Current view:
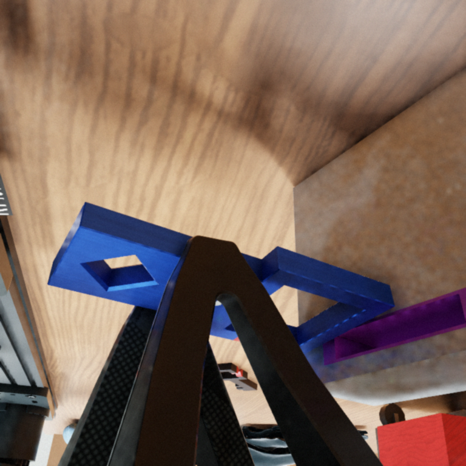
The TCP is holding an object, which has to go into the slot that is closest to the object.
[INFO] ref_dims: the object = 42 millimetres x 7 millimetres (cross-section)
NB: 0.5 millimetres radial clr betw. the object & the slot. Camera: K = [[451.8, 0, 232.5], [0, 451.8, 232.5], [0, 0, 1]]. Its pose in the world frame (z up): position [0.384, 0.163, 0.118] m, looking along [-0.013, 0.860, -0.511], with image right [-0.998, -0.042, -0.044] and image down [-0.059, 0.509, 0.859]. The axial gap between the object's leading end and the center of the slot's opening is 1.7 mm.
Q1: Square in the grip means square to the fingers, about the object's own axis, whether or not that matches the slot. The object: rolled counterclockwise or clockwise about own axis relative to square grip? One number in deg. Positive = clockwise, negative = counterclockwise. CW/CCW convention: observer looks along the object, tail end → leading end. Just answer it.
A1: -5
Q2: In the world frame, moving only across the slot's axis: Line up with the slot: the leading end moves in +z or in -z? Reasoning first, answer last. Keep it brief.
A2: Move down in the image ≈ -3.0 mm, along [0.27, 0.41, 0.87]
Move away from the camera ≈ -17.1 mm, along [0.48, 0.73, -0.49]
z: -3.0 × 0.87 + -17.1 × -0.49 = 5.8 mm
Final answer: +z
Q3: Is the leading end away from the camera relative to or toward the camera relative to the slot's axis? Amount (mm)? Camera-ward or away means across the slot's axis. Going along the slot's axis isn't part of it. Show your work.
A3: Leading end at (341, 323), slot at (391, 329)
Gap along the axis ≈ 1.7 mm
Pushed straight in, it lands at (345, 324)
Its miss has a component of 45.0 px away from the camera
Scale that way ≈ 2.64 px/mm
Offset = 45.0 / 2.64 = 17.0 mm
Final answer: away, 17.0 mm
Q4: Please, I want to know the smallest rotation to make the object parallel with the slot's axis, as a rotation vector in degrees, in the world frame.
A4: [0, 0, -4]
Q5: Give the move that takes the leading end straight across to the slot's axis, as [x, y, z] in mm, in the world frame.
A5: [-9.0, -13.6, 5.7]
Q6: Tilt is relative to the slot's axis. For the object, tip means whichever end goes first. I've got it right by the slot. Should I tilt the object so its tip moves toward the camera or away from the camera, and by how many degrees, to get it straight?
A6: Tip away from the camera, 4°
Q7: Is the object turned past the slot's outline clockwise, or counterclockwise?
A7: counterclockwise
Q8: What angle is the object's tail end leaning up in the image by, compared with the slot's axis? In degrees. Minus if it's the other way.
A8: -2
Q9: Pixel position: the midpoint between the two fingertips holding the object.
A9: (191, 276)
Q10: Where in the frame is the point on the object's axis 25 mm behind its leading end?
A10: (277, 305)
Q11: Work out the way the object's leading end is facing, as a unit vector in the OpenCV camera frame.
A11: [0.85, 0.30, 0.43]
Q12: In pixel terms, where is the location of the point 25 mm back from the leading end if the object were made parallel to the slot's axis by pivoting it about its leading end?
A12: (281, 303)
